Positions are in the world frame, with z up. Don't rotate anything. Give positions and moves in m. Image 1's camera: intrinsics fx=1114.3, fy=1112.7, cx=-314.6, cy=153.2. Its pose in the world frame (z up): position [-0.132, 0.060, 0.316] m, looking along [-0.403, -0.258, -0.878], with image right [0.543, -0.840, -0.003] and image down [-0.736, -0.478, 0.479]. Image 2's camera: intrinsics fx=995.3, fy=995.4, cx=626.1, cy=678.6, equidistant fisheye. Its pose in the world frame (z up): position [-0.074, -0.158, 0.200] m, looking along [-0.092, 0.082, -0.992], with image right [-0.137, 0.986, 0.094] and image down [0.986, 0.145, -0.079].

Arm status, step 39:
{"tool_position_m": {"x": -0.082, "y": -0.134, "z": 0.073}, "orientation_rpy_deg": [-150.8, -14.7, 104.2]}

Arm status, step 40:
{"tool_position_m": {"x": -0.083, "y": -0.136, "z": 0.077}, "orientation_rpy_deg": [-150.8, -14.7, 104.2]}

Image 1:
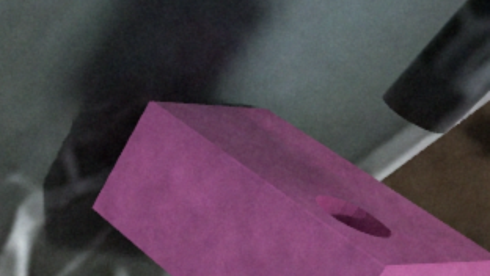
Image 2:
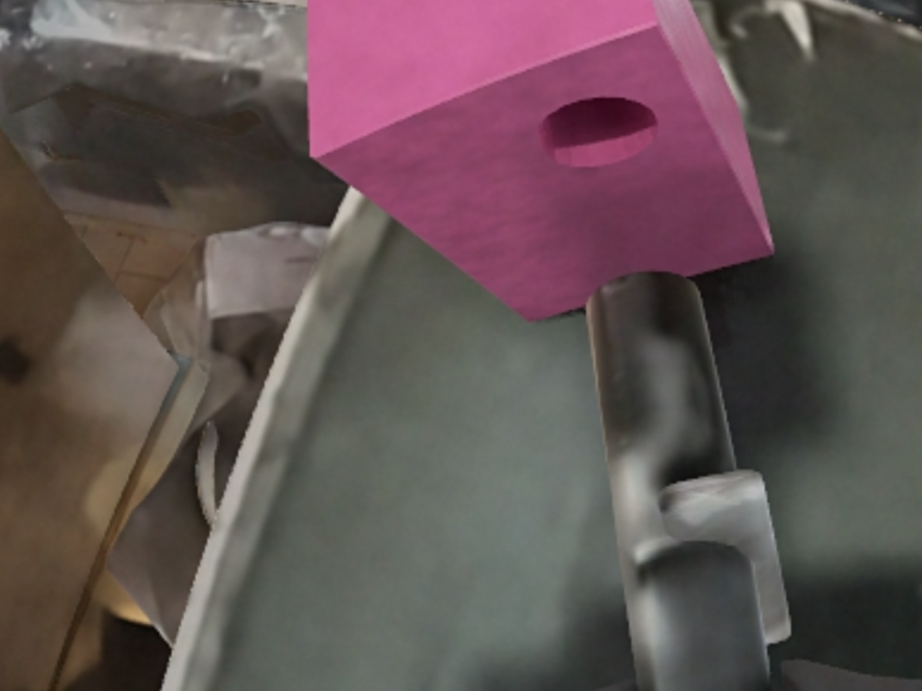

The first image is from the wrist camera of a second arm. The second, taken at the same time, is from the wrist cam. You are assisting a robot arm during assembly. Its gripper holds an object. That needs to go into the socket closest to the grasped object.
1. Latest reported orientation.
[-150.8, -14.7, 104.2]
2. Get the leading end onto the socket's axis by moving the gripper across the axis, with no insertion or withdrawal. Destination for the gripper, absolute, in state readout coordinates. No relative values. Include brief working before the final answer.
Now at {"x": -0.083, "y": -0.136, "z": 0.077}
Move by {"x": 0.001, "y": -0.002, "z": 0.000}
x: -0.083 + 0.001 = -0.082
y: -0.136 - 0.002 = -0.138
z: 0.077 + 0.000 = 0.077
Answer: {"x": -0.082, "y": -0.138, "z": 0.077}
